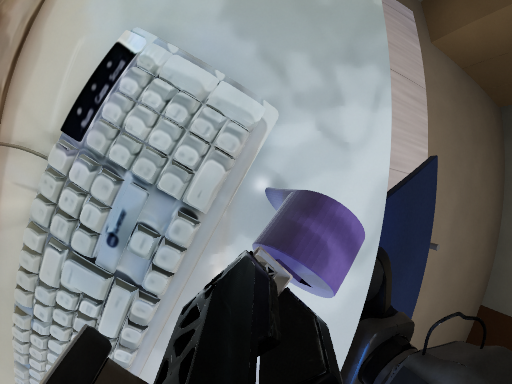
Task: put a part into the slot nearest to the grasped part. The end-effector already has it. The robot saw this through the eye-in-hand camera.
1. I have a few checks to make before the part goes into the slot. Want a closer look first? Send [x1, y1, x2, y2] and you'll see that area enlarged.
[190, 170, 340, 320]
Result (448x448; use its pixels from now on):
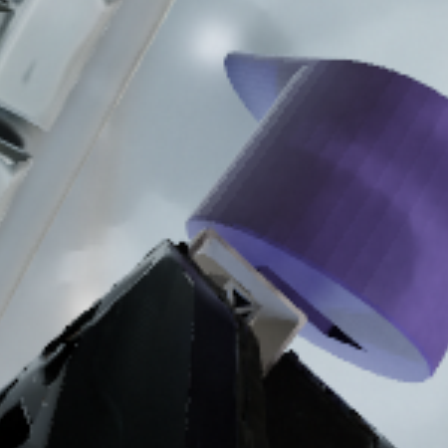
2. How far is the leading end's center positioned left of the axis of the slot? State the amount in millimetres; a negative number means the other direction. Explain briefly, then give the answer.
Leading end at (247, 271), slot at (303, 307)
Gap along the axis ≈ 0.6 mm
Pushed straight in, it lands at (250, 268)
Its miss has a component of 66.2 px left
Scale that way ≈ 6.2 px/mm
Offset = 66.2 / 6.2 = 10.7 mm
So: +10.7
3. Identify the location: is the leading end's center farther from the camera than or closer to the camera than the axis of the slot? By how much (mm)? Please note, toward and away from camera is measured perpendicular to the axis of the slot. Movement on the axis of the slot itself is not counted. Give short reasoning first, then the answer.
Leading end at (247, 271), slot at (303, 307)
Gap along the axis ≈ 0.6 mm
Pushed straight in, it lands at (250, 268)
Its miss has a component of 3.2 px closer to the camera
Scale that way ≈ 1.37 px/mm
Offset = 3.2 / 1.37 = 2.3 mm
So: Closer, 2.3 mm
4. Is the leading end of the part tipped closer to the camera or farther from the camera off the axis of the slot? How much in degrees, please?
Farther, 1°
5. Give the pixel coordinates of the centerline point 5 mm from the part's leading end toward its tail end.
(229, 296)
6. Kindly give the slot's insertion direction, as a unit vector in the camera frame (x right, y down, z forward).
[0.58, -0.71, 0.40]
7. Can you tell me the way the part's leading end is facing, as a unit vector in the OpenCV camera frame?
[0.61, -0.69, 0.40]
